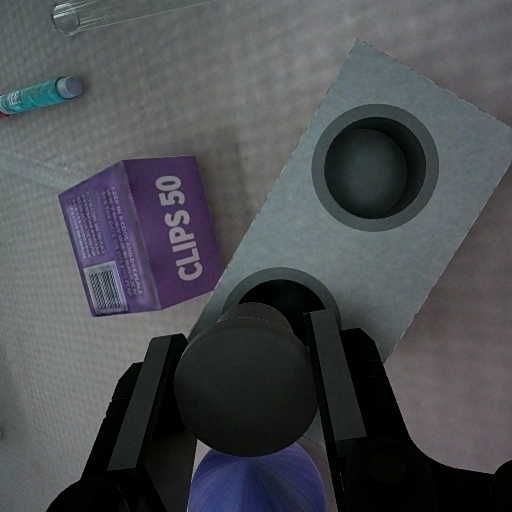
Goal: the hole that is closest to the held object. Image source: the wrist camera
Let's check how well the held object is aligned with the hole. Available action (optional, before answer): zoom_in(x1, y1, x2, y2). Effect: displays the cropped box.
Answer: zoom_in(120, 180, 350, 410)
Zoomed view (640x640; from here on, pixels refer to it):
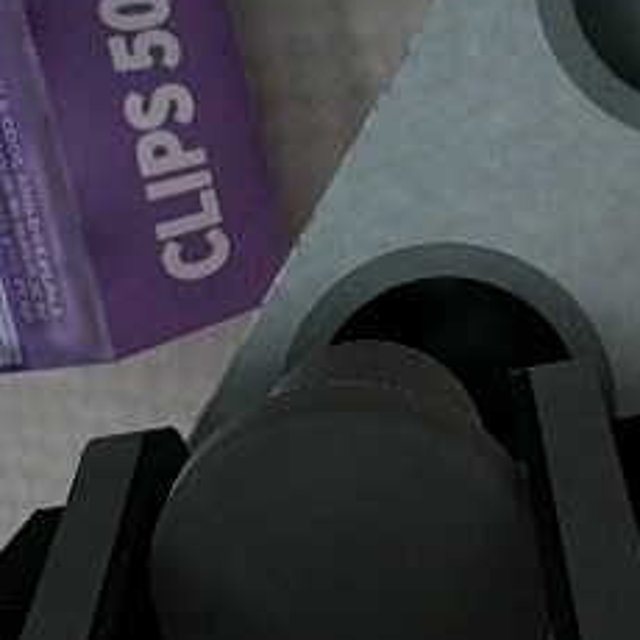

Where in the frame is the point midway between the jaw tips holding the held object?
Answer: [360, 532]

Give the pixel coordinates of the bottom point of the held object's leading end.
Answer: [372, 543]

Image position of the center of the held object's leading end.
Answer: [371, 441]

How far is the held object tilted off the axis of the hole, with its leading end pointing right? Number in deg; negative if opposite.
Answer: 1

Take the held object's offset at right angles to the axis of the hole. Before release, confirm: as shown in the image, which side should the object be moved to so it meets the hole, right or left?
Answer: Right

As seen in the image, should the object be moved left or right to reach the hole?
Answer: Right

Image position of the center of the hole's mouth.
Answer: [446, 410]

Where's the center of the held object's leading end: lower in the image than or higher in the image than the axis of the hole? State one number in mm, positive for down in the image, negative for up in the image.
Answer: 2.6

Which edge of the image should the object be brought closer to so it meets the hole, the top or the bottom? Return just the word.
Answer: top

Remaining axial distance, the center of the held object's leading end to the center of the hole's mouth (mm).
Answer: Unclear from nearly end-on: probably 0 to 4 mm. A look from the side would settle it.

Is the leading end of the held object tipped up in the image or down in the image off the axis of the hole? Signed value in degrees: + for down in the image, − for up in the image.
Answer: -9

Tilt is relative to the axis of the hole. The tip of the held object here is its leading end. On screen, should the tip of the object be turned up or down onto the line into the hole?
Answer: down

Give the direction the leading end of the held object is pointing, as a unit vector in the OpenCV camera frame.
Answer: [0.06, -0.25, 0.97]

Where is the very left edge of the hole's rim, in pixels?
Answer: [311, 409]

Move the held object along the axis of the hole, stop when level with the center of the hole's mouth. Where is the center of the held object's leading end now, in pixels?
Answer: [372, 436]

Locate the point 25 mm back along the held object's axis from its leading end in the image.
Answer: [351, 582]

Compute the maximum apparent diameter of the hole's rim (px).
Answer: 271 px

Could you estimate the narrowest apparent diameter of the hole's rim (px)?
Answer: 264 px

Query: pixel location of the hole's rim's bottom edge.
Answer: [445, 541]

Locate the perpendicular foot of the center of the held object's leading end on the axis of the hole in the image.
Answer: [446, 415]
